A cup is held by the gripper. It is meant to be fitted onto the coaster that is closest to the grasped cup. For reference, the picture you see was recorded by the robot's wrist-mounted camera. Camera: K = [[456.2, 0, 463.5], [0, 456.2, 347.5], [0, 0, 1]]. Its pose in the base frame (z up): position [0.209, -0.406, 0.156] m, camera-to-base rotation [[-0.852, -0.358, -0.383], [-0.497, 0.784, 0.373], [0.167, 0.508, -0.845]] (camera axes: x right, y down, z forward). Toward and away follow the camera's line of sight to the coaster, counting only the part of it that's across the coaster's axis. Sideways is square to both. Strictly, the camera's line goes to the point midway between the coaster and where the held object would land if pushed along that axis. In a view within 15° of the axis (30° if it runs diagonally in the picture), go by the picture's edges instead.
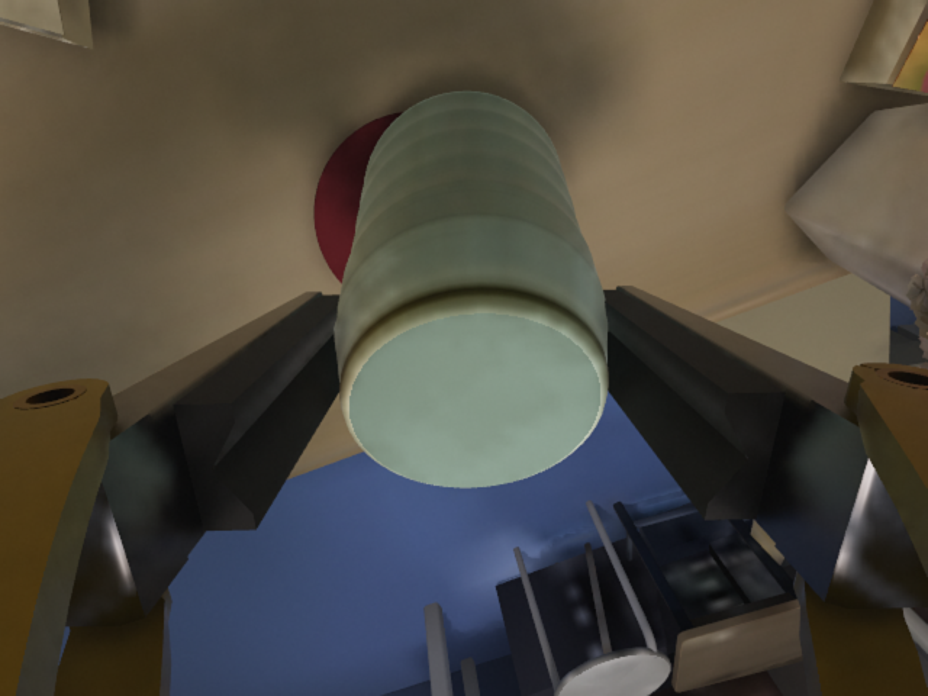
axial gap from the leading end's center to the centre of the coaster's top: 14 mm

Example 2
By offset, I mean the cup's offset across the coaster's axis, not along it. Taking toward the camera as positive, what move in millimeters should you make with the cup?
-5 mm

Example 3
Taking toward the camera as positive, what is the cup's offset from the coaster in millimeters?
5 mm

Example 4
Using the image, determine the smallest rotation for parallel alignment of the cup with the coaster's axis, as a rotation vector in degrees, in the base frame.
[13, -1, 0]

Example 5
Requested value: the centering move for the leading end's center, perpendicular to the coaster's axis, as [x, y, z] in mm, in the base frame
[6.9, 18.5, 0.0]
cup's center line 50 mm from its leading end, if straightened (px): (490, 244)
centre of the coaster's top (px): (424, 227)

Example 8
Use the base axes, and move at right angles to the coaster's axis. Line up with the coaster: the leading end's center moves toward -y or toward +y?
+y
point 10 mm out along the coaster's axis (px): (426, 234)

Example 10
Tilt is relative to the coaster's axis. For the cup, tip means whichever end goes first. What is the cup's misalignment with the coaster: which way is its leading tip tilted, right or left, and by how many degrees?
Right, 11 degrees

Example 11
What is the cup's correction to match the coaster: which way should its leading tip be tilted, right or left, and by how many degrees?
Left, 11 degrees

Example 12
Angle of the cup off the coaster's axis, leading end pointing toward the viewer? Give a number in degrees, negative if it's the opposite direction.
6

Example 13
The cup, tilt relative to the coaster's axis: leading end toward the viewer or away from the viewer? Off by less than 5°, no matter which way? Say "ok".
toward
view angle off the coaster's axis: 17°

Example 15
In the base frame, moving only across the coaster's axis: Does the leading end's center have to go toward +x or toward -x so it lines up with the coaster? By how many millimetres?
+x, 7 mm
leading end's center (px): (463, 205)
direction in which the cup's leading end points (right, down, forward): [-0.04, -0.66, 0.75]
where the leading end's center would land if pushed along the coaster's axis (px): (458, 197)
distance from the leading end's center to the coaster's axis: 20 mm
